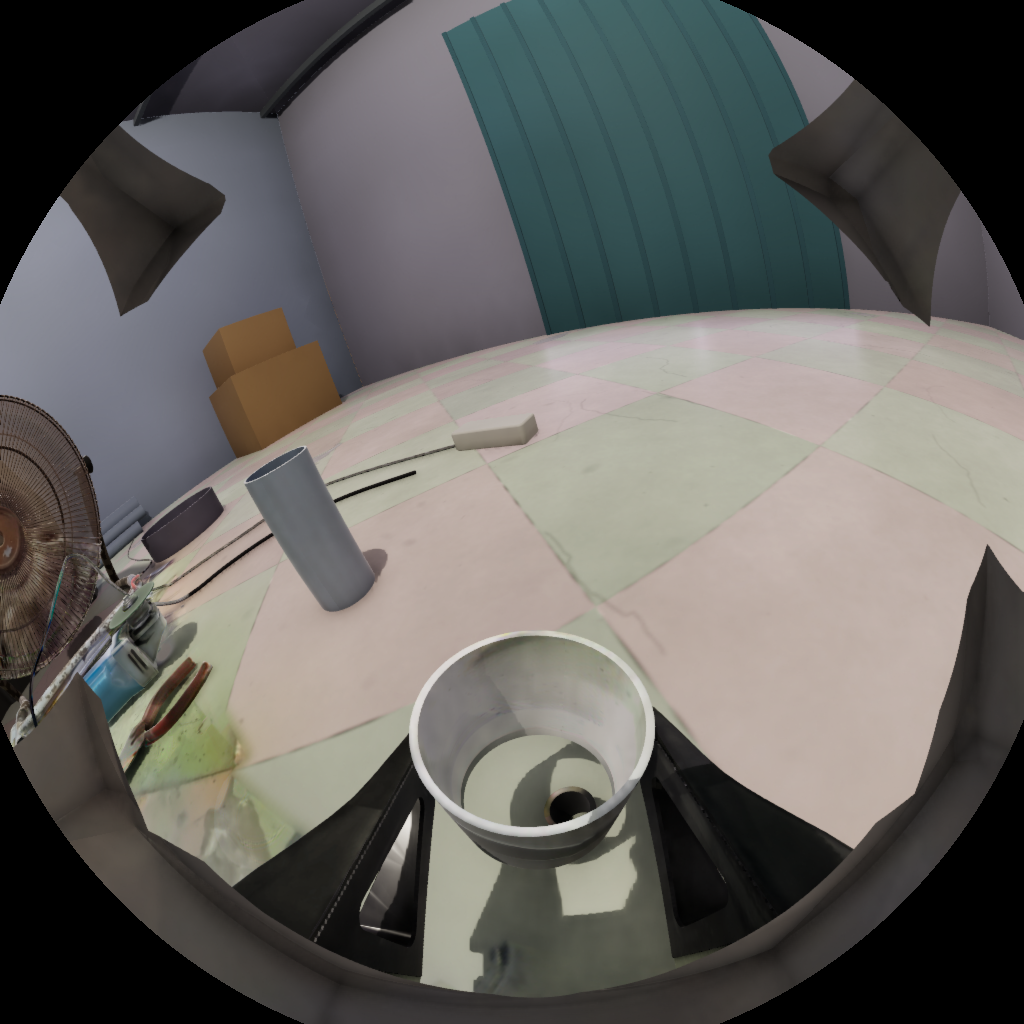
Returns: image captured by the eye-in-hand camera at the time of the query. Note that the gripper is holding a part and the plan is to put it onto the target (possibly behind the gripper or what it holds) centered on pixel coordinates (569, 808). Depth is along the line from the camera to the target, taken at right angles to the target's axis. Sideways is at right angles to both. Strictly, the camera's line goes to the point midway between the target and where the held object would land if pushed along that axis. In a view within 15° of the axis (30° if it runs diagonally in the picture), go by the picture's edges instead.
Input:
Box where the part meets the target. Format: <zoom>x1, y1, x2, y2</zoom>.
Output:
<zoom>430, 690, 700, 960</zoom>
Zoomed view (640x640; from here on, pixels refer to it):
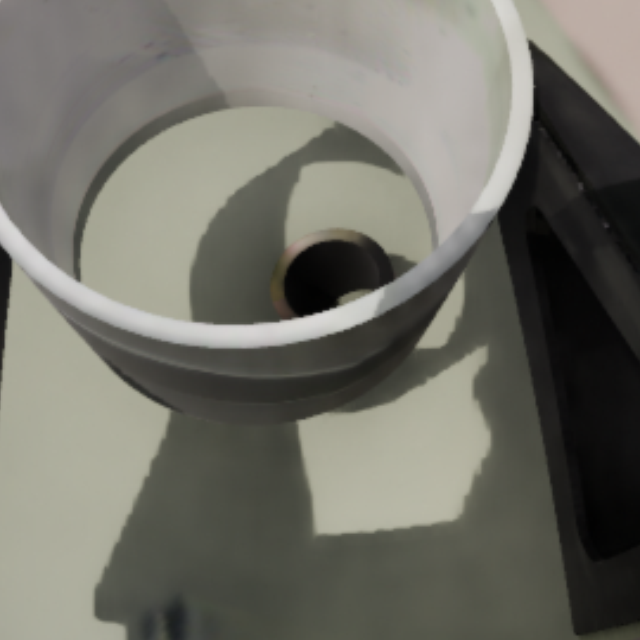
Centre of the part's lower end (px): (255, 251)
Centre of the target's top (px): (330, 281)
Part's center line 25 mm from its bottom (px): (250, 193)
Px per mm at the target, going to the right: 6.8
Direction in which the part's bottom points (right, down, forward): [0.08, 0.87, 0.49]
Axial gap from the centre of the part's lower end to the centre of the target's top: 7.4 mm
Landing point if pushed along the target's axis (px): (266, 264)
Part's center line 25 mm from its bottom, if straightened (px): (209, 198)
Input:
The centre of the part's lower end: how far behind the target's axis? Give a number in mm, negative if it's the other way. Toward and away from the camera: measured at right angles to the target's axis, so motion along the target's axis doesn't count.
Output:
8.4
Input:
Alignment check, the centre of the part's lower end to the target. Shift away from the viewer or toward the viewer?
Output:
Toward
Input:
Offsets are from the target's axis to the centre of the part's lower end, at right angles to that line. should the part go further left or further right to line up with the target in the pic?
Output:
further right
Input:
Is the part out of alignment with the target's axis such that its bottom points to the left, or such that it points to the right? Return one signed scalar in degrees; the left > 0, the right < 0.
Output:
10
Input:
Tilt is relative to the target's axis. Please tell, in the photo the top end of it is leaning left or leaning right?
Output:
right
